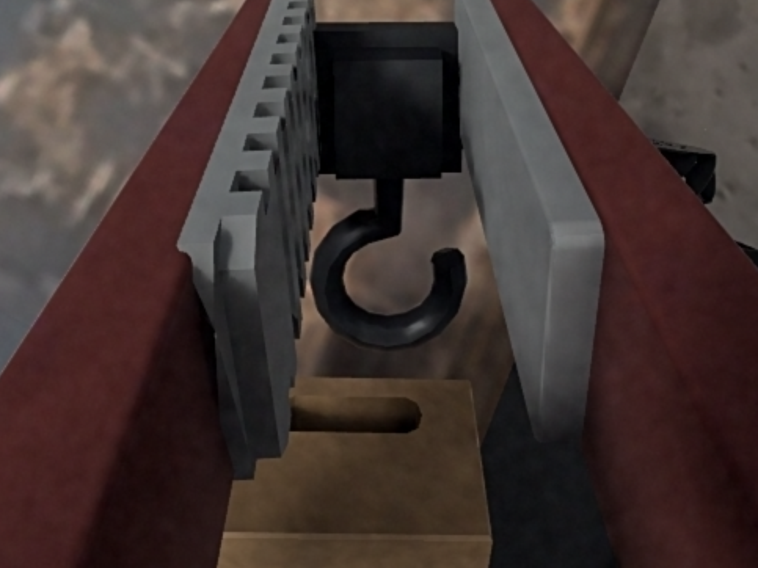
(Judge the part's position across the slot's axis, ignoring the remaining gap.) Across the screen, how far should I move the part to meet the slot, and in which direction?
5.0 mm to the left
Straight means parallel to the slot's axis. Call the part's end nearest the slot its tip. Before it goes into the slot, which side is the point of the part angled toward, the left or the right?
It's angled toward the right.
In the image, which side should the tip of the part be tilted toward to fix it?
Left
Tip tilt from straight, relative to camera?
10° toward the camera.
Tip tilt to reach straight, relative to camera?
10° away from the camera.
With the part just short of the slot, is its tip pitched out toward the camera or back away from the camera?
Out toward the camera
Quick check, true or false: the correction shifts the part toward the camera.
False
